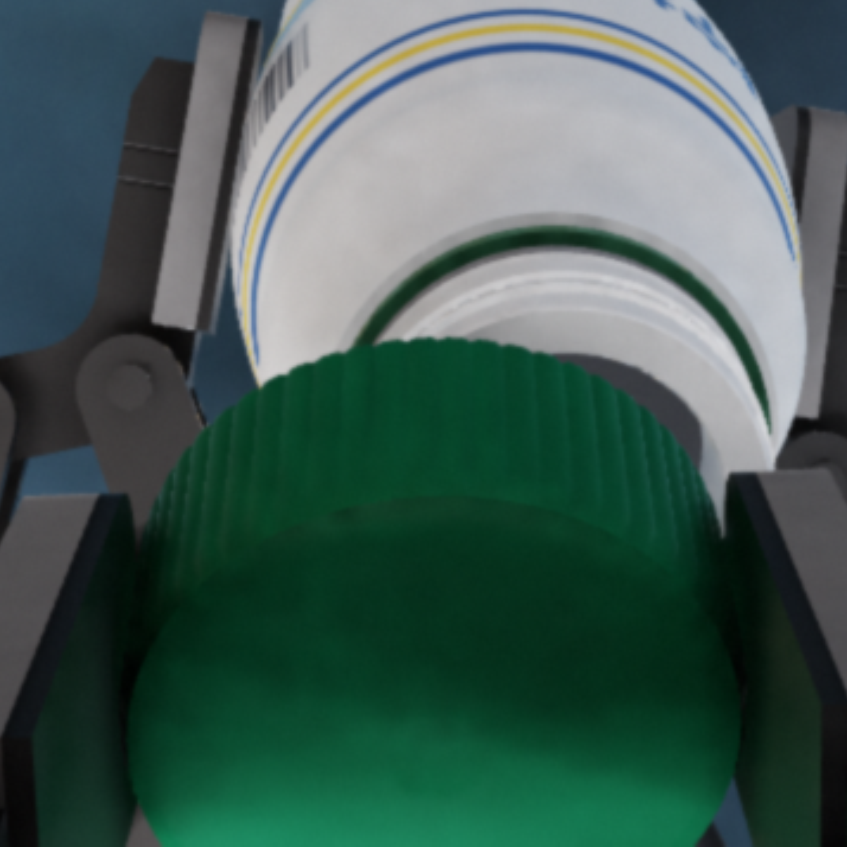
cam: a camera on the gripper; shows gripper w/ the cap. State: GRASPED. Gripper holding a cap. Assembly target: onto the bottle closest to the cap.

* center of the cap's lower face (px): (433, 580)
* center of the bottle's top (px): (563, 510)
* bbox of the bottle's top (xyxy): [346, 303, 776, 709]
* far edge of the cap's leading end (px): (462, 796)
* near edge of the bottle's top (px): (542, 302)
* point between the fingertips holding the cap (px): (434, 645)
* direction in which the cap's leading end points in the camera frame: [-0.07, -0.45, 0.89]
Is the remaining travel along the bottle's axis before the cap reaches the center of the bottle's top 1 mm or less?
no
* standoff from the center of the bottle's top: 15.6 mm
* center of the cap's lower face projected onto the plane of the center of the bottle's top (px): (431, 496)
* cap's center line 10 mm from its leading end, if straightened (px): (435, 643)
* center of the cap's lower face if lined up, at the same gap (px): (578, 595)
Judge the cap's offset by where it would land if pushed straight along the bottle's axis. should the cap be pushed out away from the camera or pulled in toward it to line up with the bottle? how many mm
pushed out away from the camera, 2.5 mm
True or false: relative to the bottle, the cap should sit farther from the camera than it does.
True
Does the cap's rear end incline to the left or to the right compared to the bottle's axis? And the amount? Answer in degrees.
left, 1°
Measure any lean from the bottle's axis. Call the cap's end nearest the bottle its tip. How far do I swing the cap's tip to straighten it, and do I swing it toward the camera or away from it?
15°, away from the camera
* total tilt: 15°
